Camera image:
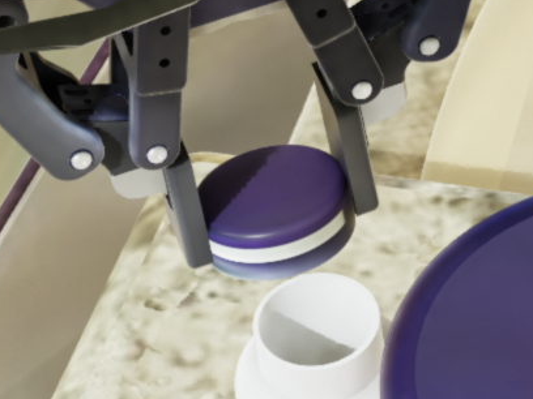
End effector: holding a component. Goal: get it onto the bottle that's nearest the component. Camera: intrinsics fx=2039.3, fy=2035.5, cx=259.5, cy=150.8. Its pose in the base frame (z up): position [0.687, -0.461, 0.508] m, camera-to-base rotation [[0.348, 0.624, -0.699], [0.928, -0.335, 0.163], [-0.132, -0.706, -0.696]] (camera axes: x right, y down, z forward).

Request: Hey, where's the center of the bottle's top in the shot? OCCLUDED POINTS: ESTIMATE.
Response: (315, 320)
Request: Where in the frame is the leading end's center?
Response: (279, 233)
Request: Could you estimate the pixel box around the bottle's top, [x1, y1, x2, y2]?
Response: [252, 272, 379, 370]
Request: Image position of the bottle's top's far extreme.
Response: (307, 273)
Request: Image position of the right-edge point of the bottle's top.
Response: (379, 309)
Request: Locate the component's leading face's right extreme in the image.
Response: (355, 216)
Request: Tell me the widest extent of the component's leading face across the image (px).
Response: 156
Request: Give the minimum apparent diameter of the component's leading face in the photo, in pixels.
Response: 89
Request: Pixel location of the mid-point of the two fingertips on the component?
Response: (274, 219)
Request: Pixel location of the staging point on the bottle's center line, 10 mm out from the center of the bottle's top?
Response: (311, 295)
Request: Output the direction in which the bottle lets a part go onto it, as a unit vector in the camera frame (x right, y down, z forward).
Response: [0.13, 0.71, 0.70]
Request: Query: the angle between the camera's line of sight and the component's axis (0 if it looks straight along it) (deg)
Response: 55
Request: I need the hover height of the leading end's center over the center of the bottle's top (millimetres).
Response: 32.9
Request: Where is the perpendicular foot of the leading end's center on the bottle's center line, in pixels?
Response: (301, 237)
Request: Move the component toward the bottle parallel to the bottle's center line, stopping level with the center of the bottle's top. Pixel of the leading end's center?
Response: (294, 316)
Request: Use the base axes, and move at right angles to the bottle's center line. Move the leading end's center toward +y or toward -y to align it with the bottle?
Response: +y
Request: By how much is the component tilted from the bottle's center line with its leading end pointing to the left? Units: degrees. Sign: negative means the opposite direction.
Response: -3
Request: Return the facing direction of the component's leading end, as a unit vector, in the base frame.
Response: [0.20, 0.00, -0.98]
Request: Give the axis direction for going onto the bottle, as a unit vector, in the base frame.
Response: [0.00, 0.00, -1.00]
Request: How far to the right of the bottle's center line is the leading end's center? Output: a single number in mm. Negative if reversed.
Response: -5.3
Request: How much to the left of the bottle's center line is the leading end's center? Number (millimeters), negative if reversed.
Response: 5.3
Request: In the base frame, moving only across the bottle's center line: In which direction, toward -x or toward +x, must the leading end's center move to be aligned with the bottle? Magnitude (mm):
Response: 3.8 mm +x
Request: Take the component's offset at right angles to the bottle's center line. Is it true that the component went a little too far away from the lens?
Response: Yes
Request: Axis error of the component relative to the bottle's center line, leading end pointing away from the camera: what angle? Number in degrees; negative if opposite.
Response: -11
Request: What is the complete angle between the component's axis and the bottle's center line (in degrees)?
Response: 12
